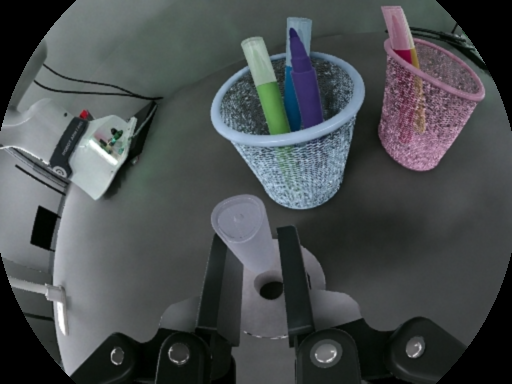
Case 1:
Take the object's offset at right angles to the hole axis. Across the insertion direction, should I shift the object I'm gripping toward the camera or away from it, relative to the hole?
I should shift it toward the camera.
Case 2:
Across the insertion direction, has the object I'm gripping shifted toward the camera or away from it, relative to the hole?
It has shifted away from the camera.
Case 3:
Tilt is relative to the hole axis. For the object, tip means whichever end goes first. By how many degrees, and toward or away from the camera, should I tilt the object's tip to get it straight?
8.0 degrees, toward the camera.
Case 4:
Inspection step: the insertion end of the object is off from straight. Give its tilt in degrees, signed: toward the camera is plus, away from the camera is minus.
-8.0°
